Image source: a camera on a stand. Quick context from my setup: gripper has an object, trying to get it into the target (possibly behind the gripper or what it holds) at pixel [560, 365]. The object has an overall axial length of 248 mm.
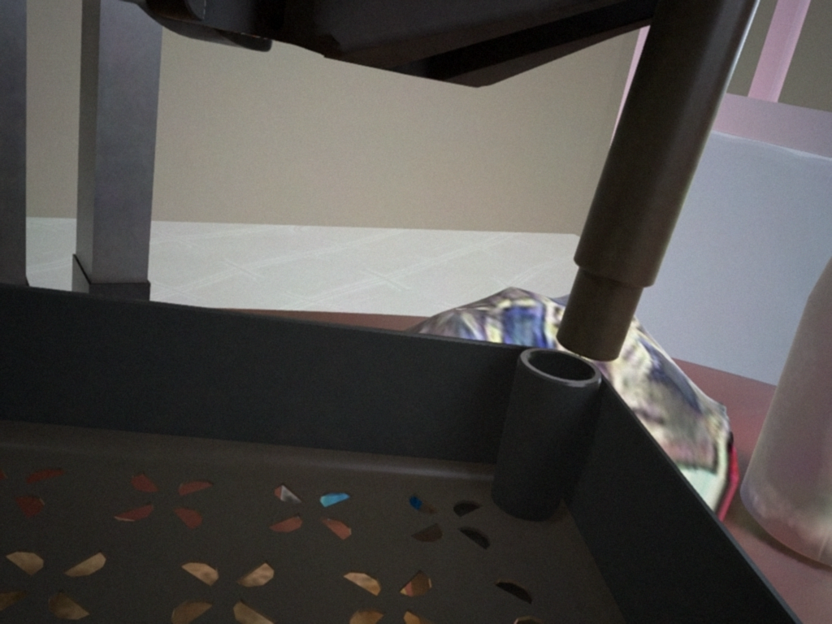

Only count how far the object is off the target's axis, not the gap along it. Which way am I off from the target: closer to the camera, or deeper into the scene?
Deeper into the scene.

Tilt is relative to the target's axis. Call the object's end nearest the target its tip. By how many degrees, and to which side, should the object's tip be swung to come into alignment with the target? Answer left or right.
4 degrees, right

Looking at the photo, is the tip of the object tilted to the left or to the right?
To the left.

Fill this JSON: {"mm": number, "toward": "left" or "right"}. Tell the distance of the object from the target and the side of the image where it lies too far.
{"mm": 4, "toward": "right"}

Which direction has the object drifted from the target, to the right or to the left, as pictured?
It has drifted to the right.

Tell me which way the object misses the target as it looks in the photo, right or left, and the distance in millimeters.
Right, 4 millimeters

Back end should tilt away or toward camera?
toward

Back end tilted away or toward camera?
away
